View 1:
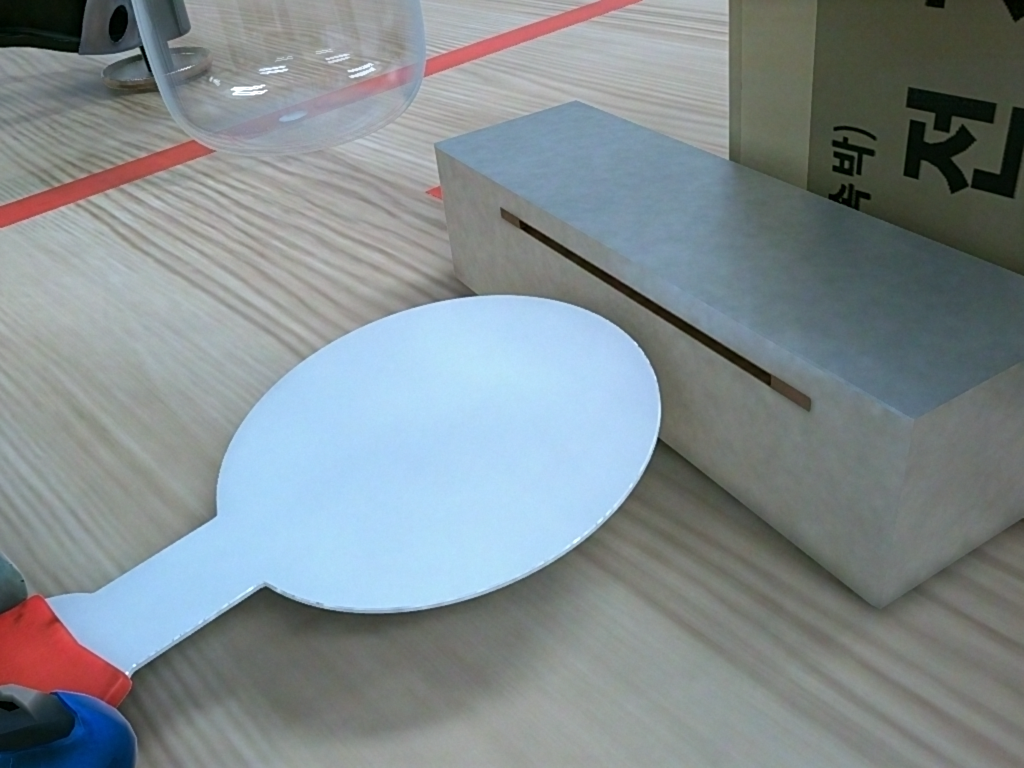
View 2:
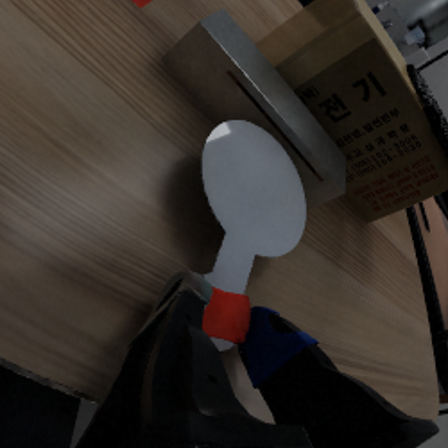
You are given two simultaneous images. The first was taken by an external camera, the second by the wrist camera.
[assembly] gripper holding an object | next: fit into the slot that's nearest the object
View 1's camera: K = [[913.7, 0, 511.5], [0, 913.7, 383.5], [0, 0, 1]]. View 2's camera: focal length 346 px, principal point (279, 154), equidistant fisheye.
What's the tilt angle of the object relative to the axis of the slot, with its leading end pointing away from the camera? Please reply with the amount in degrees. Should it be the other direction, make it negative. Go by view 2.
-9
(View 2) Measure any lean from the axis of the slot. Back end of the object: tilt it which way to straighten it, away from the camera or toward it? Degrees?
Toward the camera, 9°
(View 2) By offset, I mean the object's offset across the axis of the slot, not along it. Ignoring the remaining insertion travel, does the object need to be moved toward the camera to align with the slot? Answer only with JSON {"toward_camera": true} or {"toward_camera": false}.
{"toward_camera": true}
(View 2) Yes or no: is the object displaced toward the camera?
No
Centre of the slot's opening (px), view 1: (624, 289)
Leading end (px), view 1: (602, 319)
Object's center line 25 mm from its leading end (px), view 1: (488, 391)
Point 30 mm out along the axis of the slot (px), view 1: (475, 348)
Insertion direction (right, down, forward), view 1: [0.86, -0.37, 0.36]
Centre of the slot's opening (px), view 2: (278, 129)
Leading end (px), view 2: (275, 139)
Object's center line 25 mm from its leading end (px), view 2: (264, 170)
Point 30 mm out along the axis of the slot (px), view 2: (267, 158)
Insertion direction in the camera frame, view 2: [0.17, -0.54, 0.82]
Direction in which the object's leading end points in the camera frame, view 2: [0.20, -0.66, 0.73]
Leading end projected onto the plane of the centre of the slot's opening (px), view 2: (277, 134)
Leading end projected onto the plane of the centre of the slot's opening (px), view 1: (632, 306)
